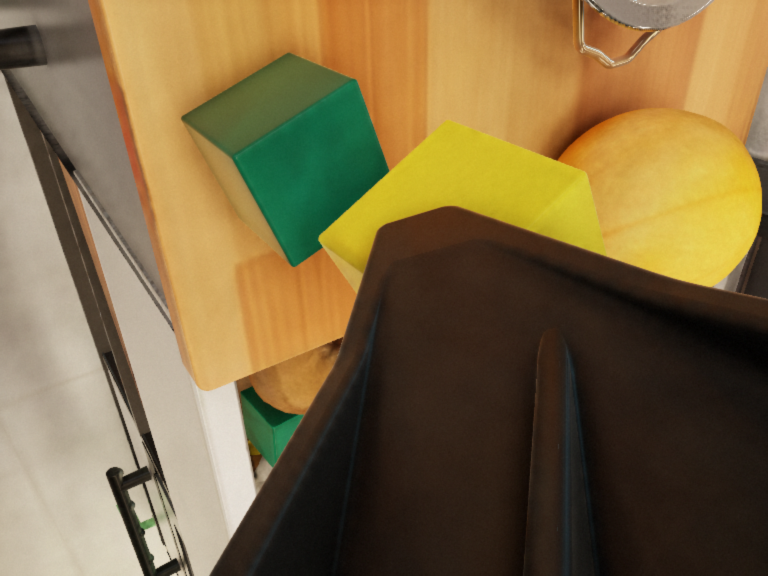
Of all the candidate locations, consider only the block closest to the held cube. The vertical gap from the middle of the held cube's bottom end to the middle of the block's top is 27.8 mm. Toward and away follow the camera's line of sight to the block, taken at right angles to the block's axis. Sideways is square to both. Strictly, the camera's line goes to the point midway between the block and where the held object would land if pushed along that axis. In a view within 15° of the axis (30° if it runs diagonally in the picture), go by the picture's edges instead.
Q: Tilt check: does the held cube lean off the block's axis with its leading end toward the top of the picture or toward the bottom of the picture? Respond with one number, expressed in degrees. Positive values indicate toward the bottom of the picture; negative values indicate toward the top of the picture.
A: 1

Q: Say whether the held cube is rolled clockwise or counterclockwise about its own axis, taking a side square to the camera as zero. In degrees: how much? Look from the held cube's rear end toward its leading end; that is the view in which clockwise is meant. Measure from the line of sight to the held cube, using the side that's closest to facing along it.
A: clockwise, 22°

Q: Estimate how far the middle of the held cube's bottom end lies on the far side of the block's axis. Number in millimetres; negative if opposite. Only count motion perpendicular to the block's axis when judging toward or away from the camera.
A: 3.1

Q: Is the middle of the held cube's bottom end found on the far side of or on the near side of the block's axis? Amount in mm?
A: far side, 3.1 mm

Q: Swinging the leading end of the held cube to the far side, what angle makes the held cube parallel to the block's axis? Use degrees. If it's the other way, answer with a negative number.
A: 1

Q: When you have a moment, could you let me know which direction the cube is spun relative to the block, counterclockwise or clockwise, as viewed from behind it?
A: Counterclockwise

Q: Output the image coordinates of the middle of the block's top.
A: (324, 178)

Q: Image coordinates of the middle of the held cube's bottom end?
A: (415, 235)

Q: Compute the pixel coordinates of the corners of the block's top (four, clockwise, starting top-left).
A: (231, 155), (359, 77), (400, 196), (293, 270)

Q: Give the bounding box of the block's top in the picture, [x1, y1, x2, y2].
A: [231, 77, 400, 270]

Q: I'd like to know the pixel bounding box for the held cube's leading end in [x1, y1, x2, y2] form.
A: [314, 116, 496, 339]

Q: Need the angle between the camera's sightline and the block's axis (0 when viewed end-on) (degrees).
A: 35°

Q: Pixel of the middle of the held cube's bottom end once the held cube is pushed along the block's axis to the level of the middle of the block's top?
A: (335, 184)
